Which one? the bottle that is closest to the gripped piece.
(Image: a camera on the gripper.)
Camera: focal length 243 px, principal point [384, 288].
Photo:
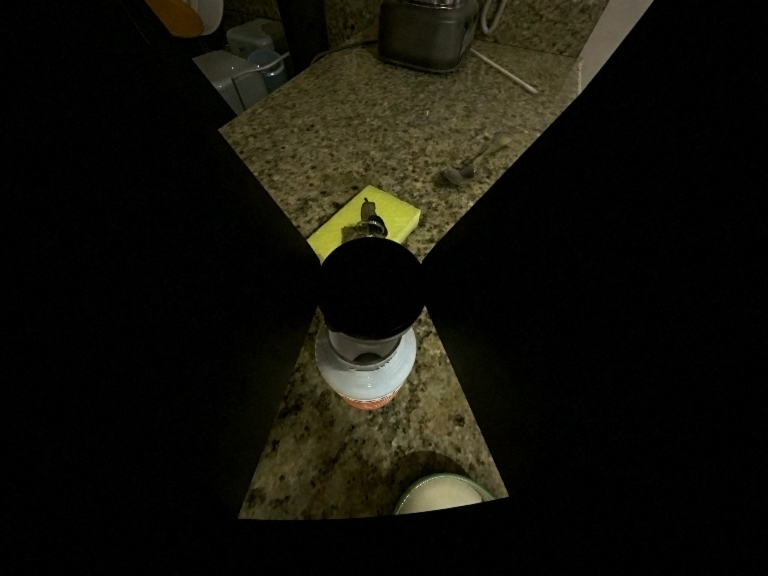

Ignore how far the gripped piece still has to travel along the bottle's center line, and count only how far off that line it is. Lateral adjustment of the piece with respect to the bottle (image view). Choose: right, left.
Left
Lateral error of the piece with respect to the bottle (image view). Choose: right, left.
Right
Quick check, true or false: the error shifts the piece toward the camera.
False
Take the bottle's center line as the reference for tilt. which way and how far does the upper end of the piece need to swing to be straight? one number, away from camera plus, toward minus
+6°
